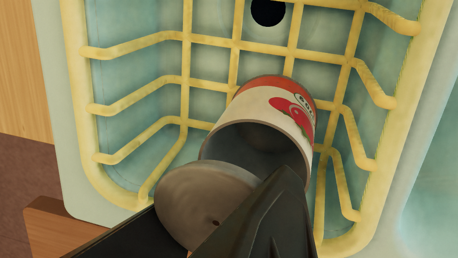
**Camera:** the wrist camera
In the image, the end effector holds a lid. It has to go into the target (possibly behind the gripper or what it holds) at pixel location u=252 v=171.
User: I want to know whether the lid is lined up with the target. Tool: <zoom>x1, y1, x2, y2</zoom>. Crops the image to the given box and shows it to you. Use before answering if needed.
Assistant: <zoom>110, 28, 340, 258</zoom>
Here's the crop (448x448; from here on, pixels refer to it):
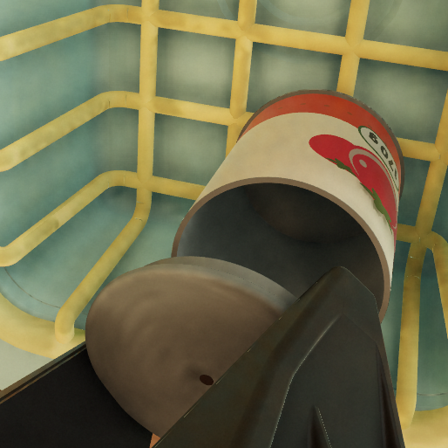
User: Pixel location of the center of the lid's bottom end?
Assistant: (221, 348)
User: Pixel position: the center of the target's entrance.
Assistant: (276, 278)
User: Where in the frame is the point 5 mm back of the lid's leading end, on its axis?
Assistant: (211, 369)
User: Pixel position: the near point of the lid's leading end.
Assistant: (251, 268)
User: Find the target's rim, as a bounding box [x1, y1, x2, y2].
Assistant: [176, 182, 384, 363]
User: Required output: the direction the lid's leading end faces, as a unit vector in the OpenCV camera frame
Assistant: [0.31, -0.55, 0.78]
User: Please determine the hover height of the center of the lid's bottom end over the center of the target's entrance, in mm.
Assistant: 21.3 mm
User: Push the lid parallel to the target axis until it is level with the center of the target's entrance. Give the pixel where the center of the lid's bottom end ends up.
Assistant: (249, 283)
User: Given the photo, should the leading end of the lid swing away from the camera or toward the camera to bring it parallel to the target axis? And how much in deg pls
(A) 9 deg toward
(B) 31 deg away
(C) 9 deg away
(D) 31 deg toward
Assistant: C
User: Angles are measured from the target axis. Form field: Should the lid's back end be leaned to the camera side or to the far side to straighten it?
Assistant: The back end should be leaned 9° to the camera side.
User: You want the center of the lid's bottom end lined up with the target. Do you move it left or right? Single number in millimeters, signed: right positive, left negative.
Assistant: 4.8
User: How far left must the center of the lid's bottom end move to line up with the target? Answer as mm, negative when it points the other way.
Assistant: -4.8
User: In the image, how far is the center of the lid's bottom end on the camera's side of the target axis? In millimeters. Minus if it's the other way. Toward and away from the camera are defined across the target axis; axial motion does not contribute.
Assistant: -3.7
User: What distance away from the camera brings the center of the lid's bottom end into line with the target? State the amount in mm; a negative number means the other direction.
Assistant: -3.7
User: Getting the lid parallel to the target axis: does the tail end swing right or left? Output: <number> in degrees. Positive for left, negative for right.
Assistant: -1
